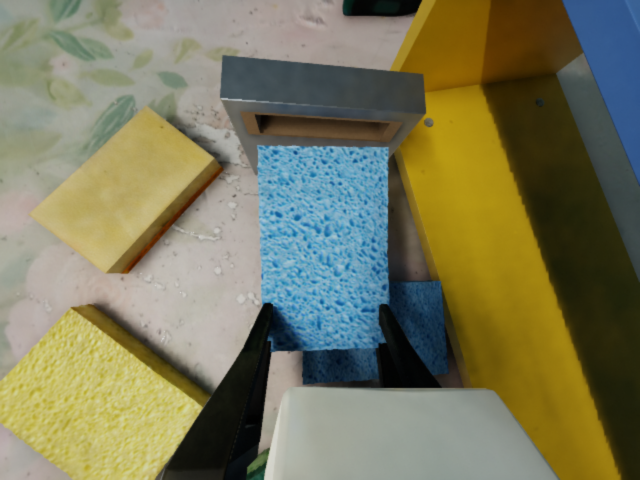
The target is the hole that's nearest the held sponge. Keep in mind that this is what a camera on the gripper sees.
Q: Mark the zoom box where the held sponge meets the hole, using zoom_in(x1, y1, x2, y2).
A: zoom_in(140, 90, 500, 450)
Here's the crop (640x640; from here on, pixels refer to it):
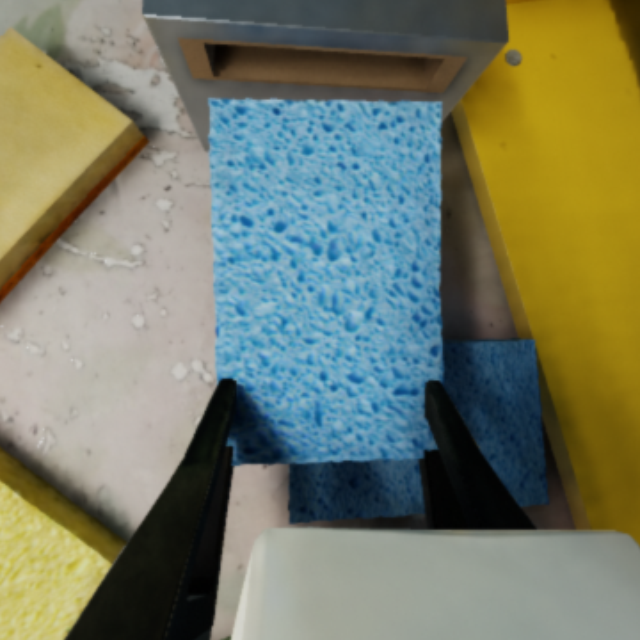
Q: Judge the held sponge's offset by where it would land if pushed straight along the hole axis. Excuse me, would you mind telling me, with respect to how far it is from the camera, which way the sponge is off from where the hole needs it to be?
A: Too far from the camera
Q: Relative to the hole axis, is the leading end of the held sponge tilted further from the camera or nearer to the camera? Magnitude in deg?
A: 9 deg nearer
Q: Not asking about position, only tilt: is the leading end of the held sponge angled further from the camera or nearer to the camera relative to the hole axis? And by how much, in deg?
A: 9 deg nearer
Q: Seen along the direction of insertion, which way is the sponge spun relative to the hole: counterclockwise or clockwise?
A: It's spun counterclockwise.
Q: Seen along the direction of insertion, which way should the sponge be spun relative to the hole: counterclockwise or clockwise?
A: It should be spun clockwise.
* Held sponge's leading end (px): (325,107)
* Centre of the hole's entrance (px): (325,68)
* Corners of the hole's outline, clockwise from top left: (203,42), (445,58), (425,89), (212,76)
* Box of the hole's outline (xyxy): [203, 42, 445, 89]
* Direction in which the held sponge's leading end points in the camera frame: [-0.02, -1.00, -0.02]
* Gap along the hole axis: 12.0 mm
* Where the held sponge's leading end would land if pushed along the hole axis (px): (324,75)
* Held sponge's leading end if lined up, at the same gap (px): (325,101)
